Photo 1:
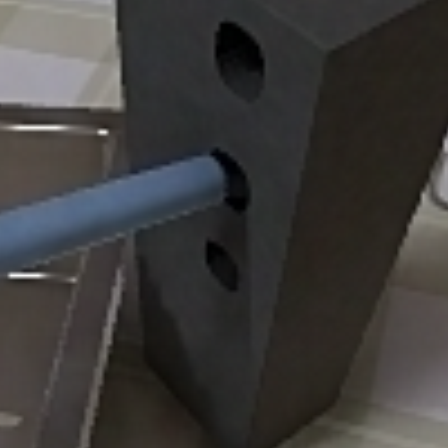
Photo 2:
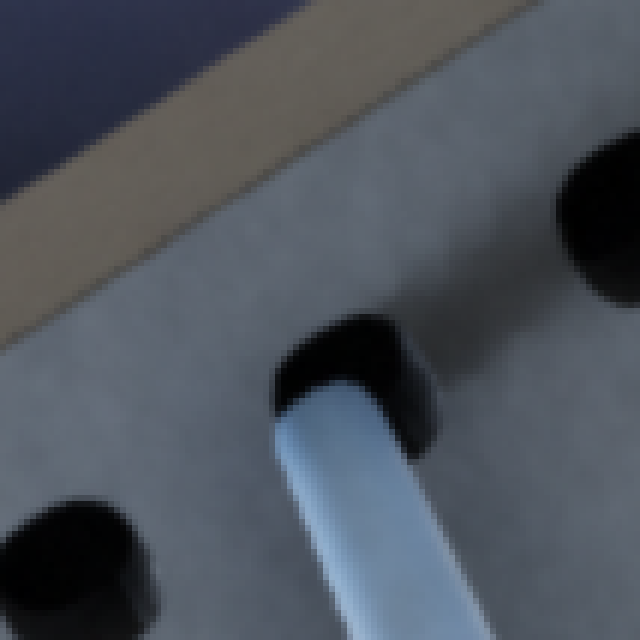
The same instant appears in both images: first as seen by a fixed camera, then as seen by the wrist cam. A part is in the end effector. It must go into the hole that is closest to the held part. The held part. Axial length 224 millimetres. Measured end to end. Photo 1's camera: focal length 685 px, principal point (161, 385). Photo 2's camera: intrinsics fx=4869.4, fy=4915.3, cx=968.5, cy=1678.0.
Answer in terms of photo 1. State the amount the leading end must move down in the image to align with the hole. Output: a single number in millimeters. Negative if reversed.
1
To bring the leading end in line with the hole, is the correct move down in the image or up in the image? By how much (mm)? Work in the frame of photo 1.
Down, 1 mm
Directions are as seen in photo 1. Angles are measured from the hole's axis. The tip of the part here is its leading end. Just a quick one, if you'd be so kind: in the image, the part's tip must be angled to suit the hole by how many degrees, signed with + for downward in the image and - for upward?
-11.0°
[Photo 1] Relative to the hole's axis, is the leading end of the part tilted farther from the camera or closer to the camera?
Closer
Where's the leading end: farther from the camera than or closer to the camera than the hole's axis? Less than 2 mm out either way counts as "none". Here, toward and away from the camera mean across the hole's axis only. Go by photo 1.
none
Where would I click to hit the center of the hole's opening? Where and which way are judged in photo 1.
(229, 181)
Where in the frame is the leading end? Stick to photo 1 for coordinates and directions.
(219, 176)
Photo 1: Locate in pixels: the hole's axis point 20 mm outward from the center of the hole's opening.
(84, 265)
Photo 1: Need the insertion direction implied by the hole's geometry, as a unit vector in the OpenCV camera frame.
[0.80, -0.53, 0.28]
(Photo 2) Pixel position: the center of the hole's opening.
(358, 402)
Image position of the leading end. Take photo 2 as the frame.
(329, 430)
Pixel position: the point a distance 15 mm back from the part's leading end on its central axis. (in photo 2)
(395, 577)
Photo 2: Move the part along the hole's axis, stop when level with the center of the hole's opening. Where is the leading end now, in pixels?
(323, 422)
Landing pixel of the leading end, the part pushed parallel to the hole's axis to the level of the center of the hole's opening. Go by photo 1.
(230, 170)
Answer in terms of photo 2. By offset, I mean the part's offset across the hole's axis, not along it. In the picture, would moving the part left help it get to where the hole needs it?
No
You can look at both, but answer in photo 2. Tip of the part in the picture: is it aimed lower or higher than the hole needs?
higher
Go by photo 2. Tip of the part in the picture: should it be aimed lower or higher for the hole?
lower
